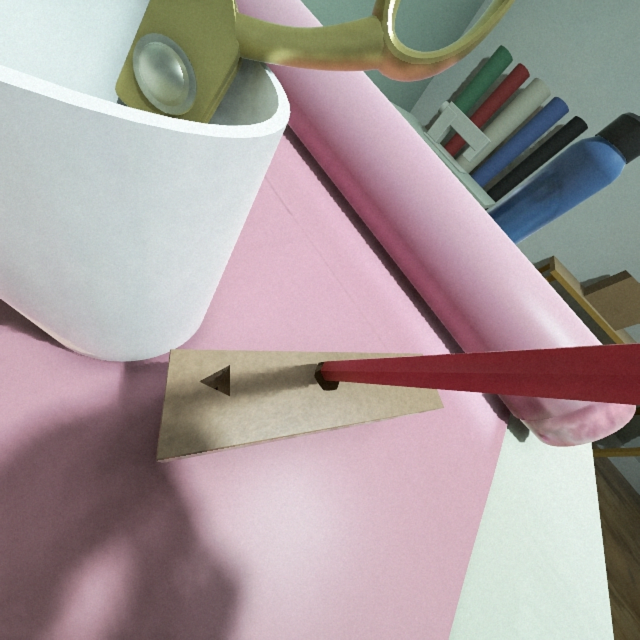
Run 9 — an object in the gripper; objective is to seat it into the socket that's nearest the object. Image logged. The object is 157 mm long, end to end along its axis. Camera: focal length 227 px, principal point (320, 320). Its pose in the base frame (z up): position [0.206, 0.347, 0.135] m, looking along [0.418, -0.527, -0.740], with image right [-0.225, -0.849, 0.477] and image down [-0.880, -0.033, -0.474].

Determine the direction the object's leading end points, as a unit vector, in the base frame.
[0.30, -0.03, -0.95]
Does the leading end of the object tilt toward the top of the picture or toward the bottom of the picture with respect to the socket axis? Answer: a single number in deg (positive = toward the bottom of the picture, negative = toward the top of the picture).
-16
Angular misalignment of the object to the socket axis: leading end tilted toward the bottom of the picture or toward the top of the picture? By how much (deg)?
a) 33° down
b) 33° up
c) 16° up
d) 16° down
c
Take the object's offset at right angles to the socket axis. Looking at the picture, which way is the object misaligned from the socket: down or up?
Up
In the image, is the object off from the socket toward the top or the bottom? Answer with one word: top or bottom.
top
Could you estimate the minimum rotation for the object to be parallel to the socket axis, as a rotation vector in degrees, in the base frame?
[2, 18, 0]
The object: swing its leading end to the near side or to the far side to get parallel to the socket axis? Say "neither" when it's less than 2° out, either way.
Near side
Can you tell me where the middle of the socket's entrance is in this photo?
(327, 375)
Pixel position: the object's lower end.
(329, 370)
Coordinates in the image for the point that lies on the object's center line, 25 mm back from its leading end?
(371, 371)
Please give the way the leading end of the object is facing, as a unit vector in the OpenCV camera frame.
[-0.50, 0.18, 0.85]
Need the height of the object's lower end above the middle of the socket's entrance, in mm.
2
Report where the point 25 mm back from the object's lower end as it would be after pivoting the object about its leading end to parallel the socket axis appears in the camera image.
(368, 347)
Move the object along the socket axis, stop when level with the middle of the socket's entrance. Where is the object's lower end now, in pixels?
(327, 372)
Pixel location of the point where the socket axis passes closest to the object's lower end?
(330, 374)
